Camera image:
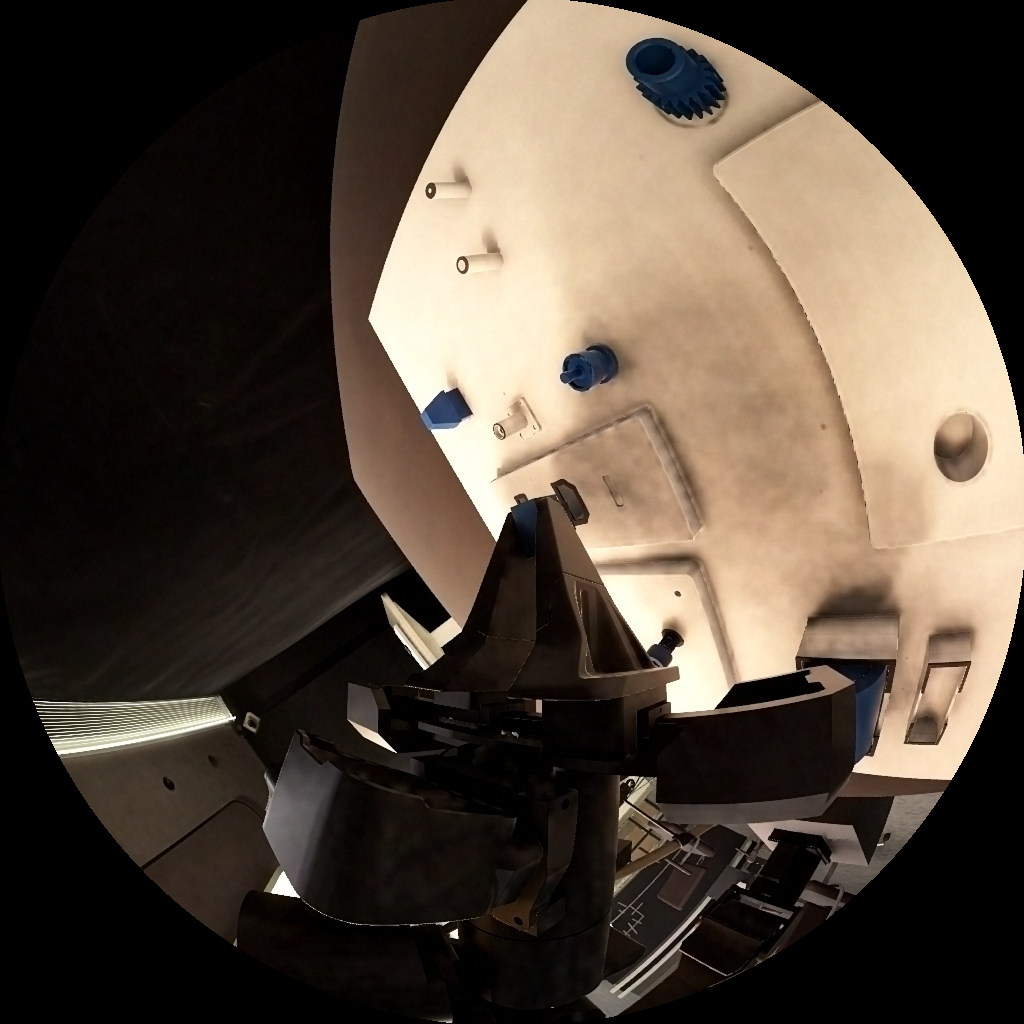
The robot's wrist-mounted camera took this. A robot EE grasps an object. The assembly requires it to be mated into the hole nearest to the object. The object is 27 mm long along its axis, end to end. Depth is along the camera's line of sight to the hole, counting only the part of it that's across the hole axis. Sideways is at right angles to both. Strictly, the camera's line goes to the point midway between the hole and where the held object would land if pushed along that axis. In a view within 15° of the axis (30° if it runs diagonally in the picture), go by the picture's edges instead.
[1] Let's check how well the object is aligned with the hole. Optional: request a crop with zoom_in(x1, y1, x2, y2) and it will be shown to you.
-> zoom_in(480, 450, 600, 570)
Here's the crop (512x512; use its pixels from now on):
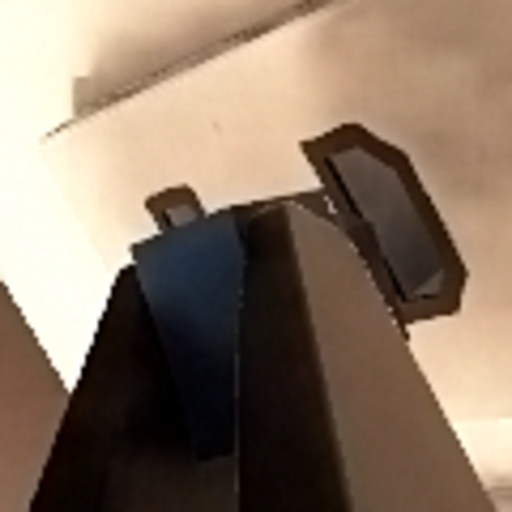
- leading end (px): (359,291)
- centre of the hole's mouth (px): (390,224)
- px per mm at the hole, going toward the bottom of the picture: 9.3
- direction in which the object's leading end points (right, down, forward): [0.60, -0.14, 0.78]
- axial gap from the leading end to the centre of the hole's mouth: 9.6 mm
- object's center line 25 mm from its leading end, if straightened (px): (189,426)
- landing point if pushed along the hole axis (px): (417,245)

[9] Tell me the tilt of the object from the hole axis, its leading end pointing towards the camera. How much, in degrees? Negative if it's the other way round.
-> -26.3

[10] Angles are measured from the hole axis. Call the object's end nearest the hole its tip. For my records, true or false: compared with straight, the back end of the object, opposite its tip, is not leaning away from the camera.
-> True

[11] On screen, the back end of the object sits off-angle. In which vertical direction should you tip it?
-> Down

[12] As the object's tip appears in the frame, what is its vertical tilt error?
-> Tip tilted down
